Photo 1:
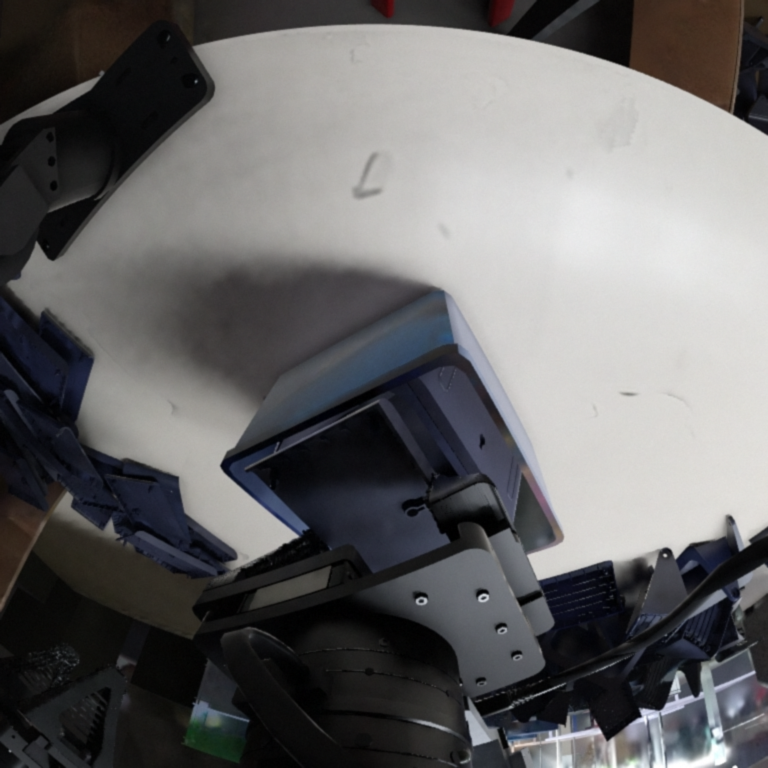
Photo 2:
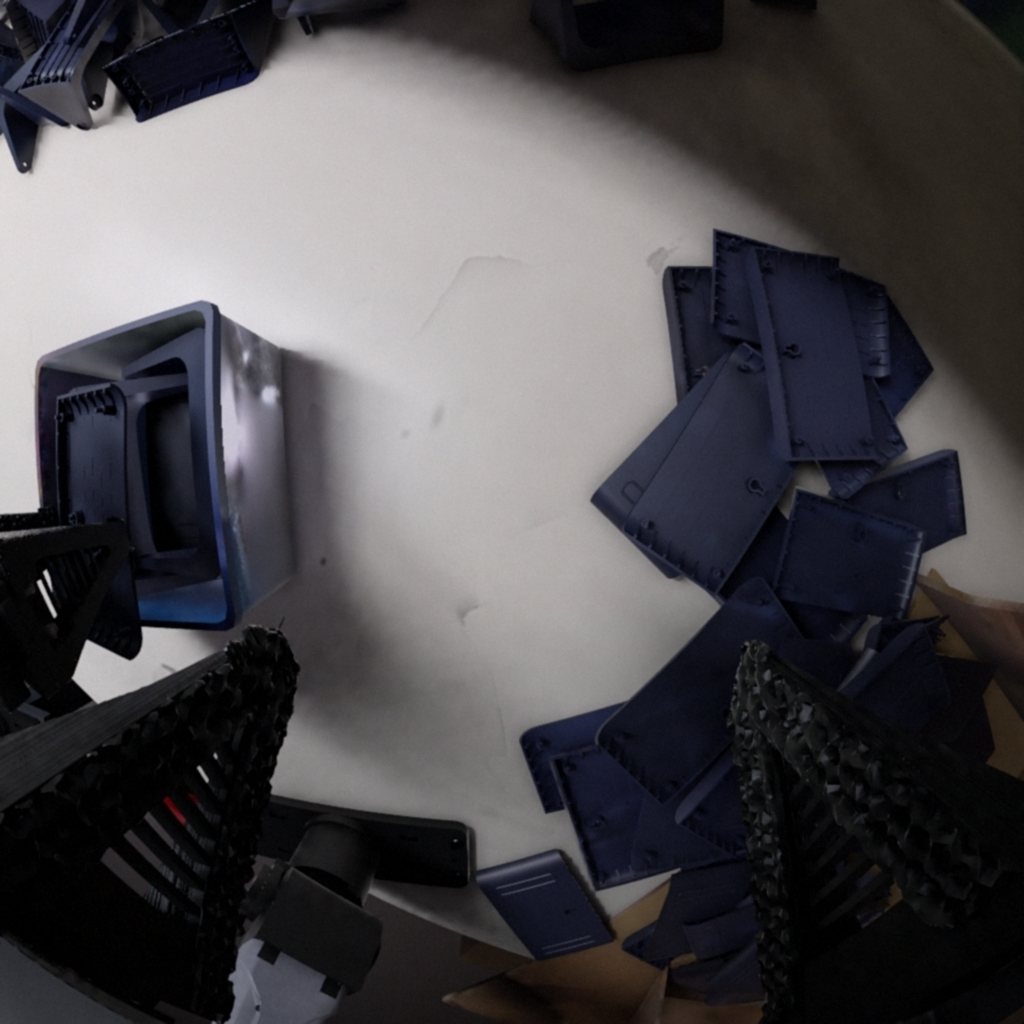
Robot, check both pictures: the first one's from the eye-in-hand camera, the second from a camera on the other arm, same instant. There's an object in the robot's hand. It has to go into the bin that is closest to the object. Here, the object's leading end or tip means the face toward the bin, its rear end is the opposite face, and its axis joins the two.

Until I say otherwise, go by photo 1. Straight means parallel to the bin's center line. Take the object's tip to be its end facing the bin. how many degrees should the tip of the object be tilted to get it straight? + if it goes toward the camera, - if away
+8°
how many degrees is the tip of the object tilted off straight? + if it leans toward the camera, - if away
-8°
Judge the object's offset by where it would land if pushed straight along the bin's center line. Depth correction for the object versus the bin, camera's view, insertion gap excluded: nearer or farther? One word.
farther
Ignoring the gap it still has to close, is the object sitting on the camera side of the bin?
Yes
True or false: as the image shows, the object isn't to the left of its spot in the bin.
False
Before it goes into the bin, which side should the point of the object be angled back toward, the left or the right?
It should be angled back toward the right.
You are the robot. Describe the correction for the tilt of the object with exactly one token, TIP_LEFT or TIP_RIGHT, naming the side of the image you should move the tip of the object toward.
TIP_RIGHT
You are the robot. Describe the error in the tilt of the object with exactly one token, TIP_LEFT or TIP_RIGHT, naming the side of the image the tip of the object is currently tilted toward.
TIP_LEFT
